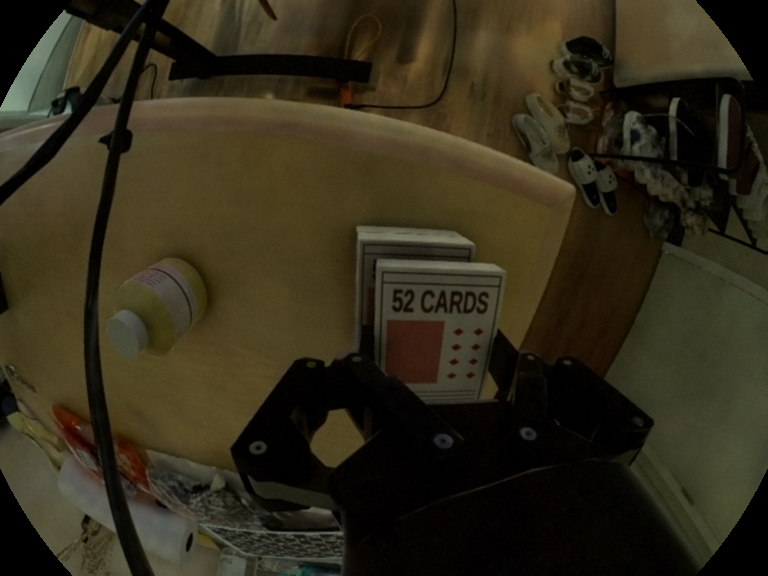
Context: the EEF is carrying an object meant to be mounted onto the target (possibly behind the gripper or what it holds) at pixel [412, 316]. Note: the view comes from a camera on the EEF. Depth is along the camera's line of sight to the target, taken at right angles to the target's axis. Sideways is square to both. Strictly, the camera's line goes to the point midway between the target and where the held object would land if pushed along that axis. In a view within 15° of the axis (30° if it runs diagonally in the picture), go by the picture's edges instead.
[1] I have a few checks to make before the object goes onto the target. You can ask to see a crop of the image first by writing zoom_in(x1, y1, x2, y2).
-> zoom_in(320, 190, 610, 480)
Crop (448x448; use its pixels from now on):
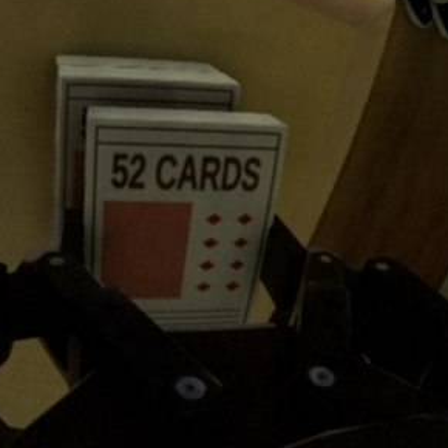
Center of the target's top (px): (142,195)
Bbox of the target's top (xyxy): [54, 74, 241, 288]
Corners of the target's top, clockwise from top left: (57,74), (241,83), (204,285), (54,288)
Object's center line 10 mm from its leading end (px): (175,239)
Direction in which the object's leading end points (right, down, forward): [-0.01, -0.29, 0.96]
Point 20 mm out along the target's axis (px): (152,222)
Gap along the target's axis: 9 mm
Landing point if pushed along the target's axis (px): (166,215)
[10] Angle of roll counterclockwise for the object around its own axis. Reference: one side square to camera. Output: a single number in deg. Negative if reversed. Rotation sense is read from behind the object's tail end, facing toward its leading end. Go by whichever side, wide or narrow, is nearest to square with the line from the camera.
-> -23
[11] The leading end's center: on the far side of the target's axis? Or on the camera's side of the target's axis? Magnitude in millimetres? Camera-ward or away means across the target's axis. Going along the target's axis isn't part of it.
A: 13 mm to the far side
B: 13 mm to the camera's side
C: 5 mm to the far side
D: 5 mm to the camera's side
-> A
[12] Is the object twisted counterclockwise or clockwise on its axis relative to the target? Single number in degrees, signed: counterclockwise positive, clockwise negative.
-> +1
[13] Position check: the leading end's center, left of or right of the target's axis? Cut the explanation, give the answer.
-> Right
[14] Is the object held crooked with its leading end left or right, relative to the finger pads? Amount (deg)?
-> 0 degrees
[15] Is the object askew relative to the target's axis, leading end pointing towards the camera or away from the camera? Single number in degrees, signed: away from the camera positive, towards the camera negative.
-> +7
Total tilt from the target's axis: 7 degrees
